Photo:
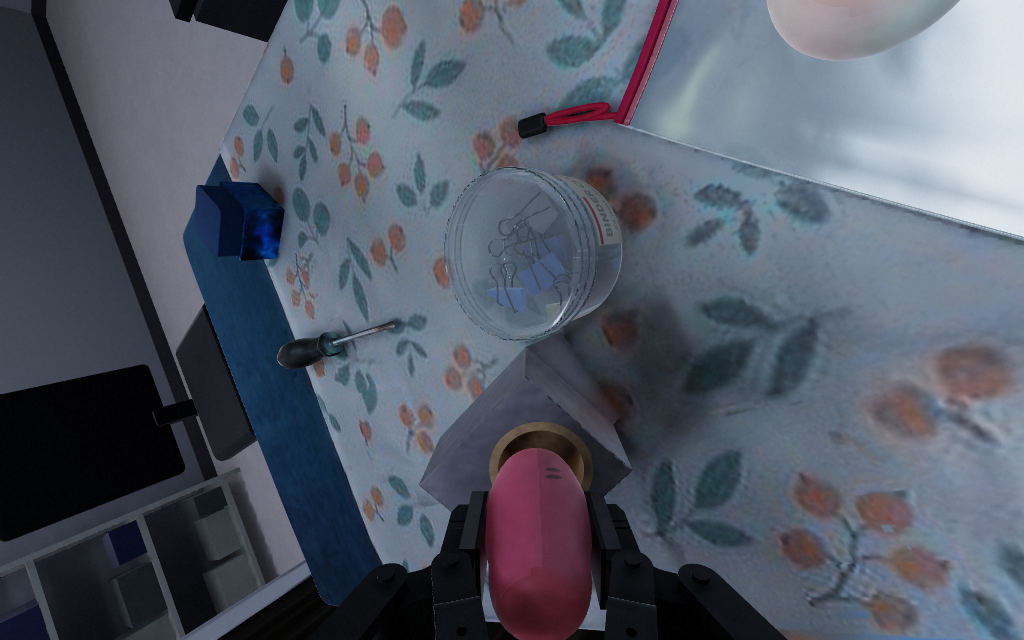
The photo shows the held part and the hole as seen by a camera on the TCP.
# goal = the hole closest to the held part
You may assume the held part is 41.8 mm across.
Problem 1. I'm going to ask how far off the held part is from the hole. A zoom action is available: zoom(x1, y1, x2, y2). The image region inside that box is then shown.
zoom(370, 320, 690, 640)
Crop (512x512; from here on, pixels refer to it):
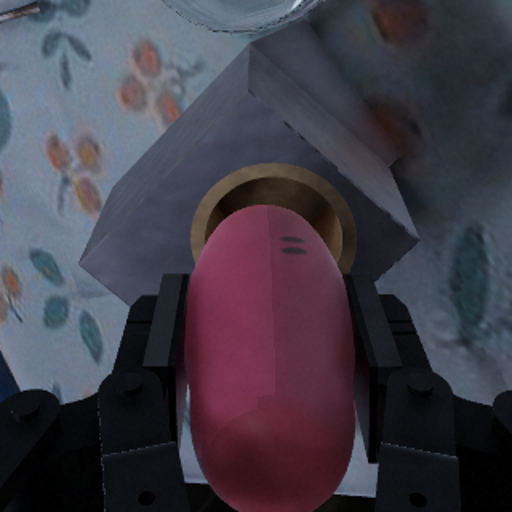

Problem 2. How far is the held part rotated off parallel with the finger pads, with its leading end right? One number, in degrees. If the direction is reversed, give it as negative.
0

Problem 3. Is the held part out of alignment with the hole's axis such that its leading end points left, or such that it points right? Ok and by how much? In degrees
1° left

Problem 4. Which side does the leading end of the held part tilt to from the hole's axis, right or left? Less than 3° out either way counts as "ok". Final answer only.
ok

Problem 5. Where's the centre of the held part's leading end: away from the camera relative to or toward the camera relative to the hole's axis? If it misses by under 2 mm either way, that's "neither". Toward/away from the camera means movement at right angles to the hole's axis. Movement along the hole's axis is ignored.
Toward

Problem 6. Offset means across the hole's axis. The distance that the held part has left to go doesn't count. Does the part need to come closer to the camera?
No.

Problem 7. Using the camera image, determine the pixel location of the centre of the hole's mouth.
x=273, y=240

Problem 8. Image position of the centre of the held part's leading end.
x=264, y=257

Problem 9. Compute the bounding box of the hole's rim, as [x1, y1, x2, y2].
[205, 176, 342, 302]

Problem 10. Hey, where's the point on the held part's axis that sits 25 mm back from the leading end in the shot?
x=267, y=313

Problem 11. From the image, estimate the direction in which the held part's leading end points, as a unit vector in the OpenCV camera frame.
[0.03, -0.20, 0.98]

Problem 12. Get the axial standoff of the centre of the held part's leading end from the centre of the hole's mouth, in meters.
0.016

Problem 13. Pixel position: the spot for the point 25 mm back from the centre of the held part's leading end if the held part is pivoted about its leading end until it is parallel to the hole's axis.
x=265, y=313

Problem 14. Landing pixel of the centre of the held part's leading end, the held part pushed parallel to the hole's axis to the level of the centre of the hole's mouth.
x=264, y=228

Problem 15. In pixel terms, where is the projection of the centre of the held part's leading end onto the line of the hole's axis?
x=274, y=271

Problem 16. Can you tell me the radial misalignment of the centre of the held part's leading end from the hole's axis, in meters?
0.005
